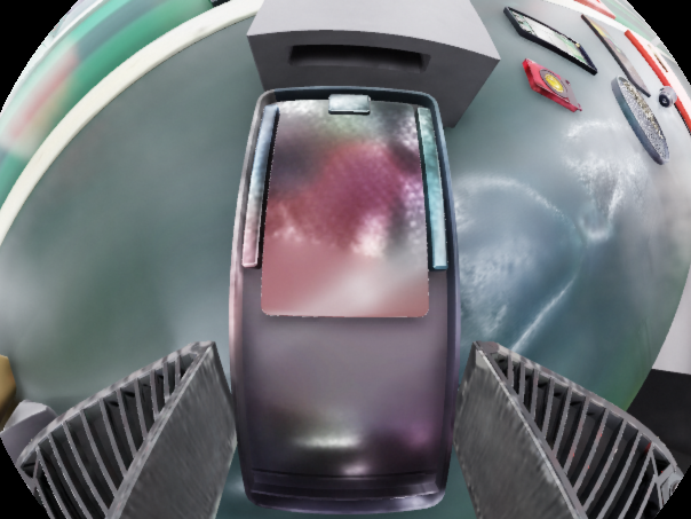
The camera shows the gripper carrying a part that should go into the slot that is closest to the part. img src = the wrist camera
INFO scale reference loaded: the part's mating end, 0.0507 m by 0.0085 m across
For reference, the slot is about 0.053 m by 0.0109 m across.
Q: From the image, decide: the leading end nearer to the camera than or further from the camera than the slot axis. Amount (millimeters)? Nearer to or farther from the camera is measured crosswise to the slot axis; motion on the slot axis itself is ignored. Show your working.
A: Leading end at x=347, y=95, slot at x=358, y=56
Gap along the axis ≈ 29.0 mm
Pushed straight in, it lands at x=349, y=41
Its miss has a component of 14.7 px nearer to the camera
Scale that way ≈ 2.01 px/mm
Offset = 14.7 / 2.01 = 7.3 mm
So: 7.3 mm nearer
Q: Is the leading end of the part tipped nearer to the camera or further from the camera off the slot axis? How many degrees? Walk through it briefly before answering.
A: Leading end at x=347, y=95
50 mm back along its center line: x=343, y=266
If it were straight, that would be at x=342, y=266
The difference has a component of 0.7 px nearer to the camera
At about 0.57 px/mm, that's 0.7 / 0.57 = 1.2 mm
Its tail end leans asin(1.2 / 50) = 1° that way, so its leading end points further from the camera
So: 1° further
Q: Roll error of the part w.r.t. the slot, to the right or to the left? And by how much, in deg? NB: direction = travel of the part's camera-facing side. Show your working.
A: Across its leading end, its midline runs from x=266, y=98 to x=428, y=101
Matched to the slot, that would run from x=266, y=97 to x=427, y=103
So it's rolled about 2° to the left
So: 2° left
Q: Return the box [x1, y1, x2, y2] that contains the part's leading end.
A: [266, 84, 428, 108]
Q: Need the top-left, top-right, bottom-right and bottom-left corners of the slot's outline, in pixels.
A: x=284, y=46, x=431, y=55, x=424, y=74, x=288, y=66
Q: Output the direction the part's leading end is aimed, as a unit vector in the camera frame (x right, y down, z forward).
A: [0.01, -0.99, 0.12]
